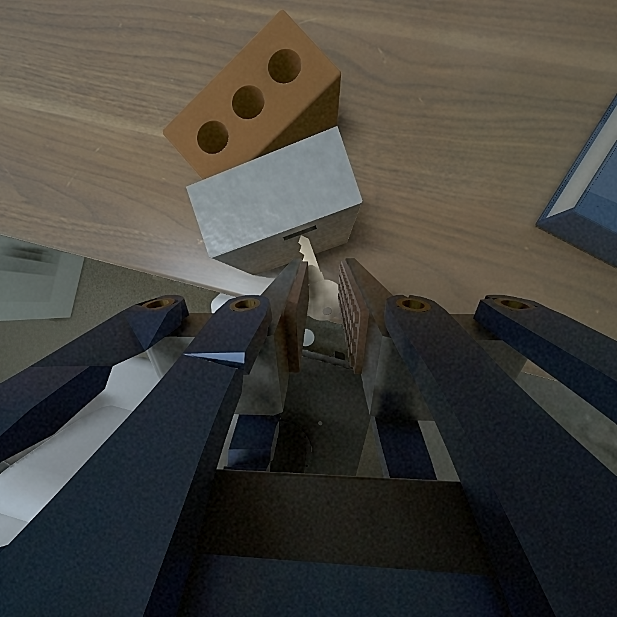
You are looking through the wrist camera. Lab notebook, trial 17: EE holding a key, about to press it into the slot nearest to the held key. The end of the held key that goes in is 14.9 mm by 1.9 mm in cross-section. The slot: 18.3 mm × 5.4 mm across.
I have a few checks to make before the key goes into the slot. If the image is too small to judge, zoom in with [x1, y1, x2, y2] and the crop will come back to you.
[250, 200, 380, 330]
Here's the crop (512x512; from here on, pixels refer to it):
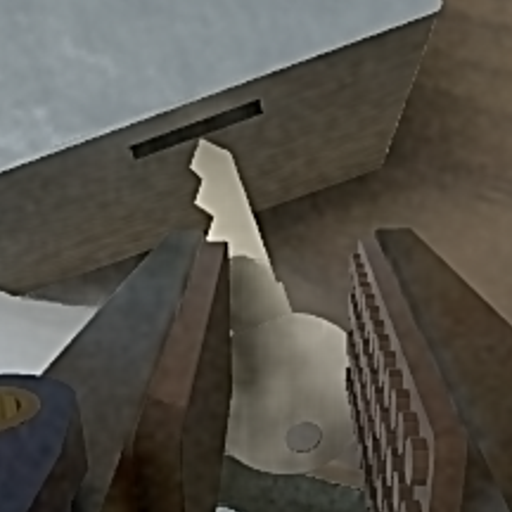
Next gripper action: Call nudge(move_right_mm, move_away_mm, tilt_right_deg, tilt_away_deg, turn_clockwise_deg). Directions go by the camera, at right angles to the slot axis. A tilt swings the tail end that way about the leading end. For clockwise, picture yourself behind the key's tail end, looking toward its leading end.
nudge(-0.4, 0.0, 0, -2, -1)
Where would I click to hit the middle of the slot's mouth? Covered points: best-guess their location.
(196, 130)
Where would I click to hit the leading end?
(202, 140)
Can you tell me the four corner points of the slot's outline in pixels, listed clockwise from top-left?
(126, 147), (261, 97), (263, 113), (134, 160)
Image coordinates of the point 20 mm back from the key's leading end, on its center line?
(251, 285)
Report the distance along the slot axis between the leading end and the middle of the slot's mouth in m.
0.0016 m
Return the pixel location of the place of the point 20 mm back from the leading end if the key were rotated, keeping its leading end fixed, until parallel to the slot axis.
(250, 285)
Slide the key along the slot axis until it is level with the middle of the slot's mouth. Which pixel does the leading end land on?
(198, 129)
